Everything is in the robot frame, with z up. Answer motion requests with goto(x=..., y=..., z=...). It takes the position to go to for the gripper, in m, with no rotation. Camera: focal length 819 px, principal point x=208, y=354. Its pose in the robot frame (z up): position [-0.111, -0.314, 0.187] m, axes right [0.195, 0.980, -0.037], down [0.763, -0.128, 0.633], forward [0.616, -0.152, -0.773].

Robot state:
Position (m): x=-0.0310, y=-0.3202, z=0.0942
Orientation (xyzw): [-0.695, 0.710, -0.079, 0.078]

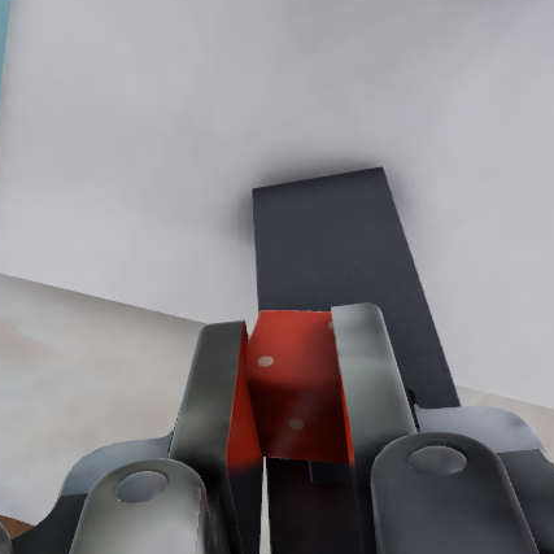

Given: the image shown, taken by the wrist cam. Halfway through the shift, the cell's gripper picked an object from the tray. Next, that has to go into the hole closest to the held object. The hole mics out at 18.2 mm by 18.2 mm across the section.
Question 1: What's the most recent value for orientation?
[-0.695, 0.710, -0.079, 0.078]

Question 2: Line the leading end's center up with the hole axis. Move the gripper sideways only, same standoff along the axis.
goto(x=-0.0310, y=-0.3126, z=0.0934)
